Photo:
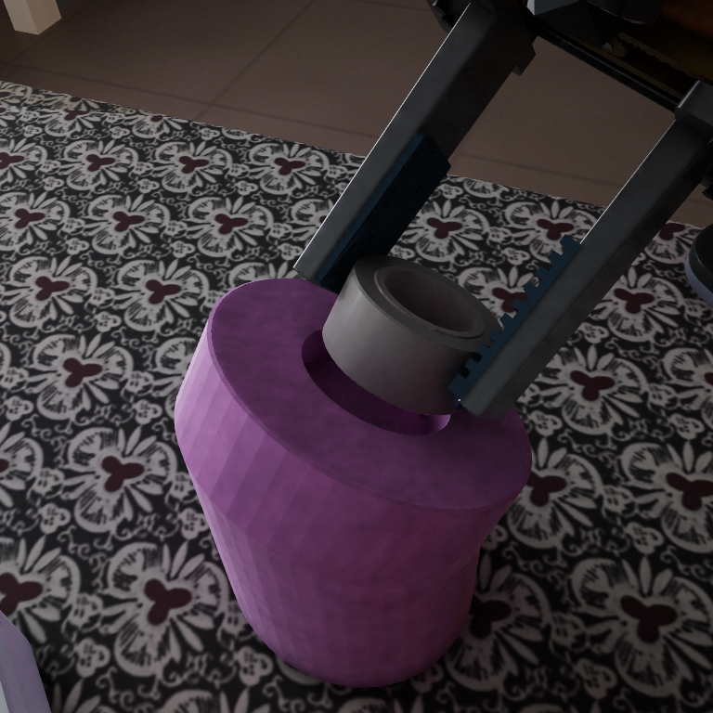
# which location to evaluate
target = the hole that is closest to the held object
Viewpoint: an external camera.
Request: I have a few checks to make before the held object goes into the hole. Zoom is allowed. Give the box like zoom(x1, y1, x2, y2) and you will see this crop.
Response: zoom(240, 210, 540, 510)
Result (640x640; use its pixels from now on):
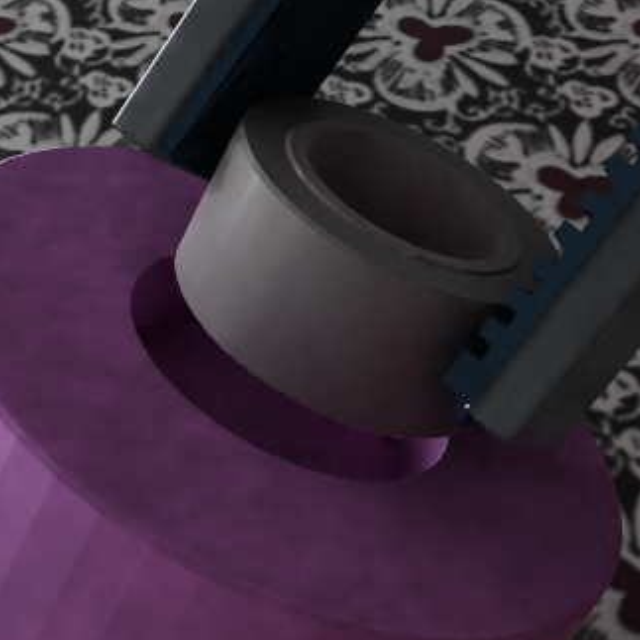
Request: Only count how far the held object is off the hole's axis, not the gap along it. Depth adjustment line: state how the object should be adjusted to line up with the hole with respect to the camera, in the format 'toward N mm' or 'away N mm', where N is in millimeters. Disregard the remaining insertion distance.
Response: toward 3 mm
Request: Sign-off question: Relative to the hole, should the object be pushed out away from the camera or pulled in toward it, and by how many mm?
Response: In toward the camera, 3 mm
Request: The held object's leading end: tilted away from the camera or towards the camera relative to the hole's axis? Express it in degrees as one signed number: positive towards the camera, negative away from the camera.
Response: 0
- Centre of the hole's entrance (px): (293, 359)
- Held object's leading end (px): (332, 325)
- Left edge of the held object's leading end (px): (181, 241)
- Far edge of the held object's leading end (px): (366, 262)
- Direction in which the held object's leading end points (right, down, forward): [-0.41, 0.78, 0.47]
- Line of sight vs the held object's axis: 63°
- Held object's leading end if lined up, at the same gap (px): (310, 328)
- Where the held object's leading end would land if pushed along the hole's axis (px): (314, 355)
